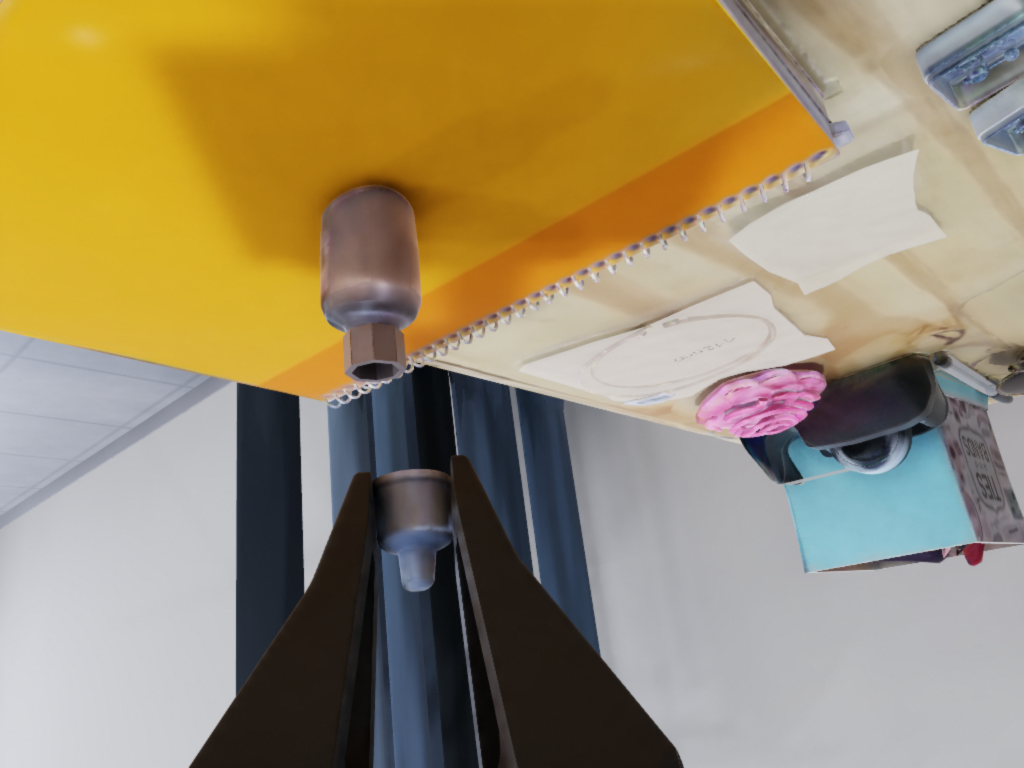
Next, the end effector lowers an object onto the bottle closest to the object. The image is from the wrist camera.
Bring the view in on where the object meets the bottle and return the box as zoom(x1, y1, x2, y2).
zoom(210, 340, 560, 690)
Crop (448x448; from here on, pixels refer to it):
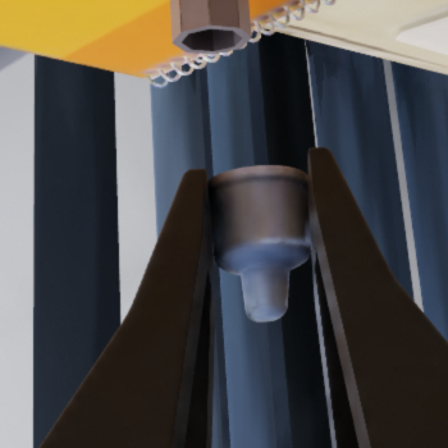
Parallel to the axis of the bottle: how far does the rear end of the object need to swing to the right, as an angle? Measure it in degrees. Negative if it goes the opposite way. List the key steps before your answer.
Leading end at [257, 183]
20 mm back along its center line: [265, 305]
If it were straight, that would be at [267, 308]
The difference has a component of 1.5 px to the left
At about 6.52 px/mm, that's 1.5 / 6.52 = 0.2 mm
Its rear end leans asin(0.2 / 20) = 1° that way, so its leading end points to the right
Answer: 1
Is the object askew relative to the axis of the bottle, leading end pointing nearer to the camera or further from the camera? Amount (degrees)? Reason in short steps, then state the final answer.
If it were straight, the object would be seen about 77° from end-on
It's seen about 69° from end-on
Its rear end leans 77 - 69 = 8° nearer to the camera, so its leading end points further from the camera
Answer: 8 deg further
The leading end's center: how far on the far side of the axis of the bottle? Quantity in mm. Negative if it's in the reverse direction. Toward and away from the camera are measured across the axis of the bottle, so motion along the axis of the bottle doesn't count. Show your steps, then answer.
Leading end at [257, 183], bottle at [212, 40]
Gap along the axis ≈ 23.0 mm
Pushed straight on, it lands at [247, 52]
Its miss has a component of 14.2 px further from the camera
Scale that way ≈ 2.19 px/mm
Offset = 14.2 / 2.19 = 6.5 mm
Answer: 6.5
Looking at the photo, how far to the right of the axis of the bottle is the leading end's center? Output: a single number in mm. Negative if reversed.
5.7
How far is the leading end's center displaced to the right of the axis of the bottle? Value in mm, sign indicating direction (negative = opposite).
5.7
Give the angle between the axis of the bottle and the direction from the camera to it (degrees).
68
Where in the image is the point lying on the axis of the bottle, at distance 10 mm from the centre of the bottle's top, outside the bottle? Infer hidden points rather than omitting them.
[215, 98]
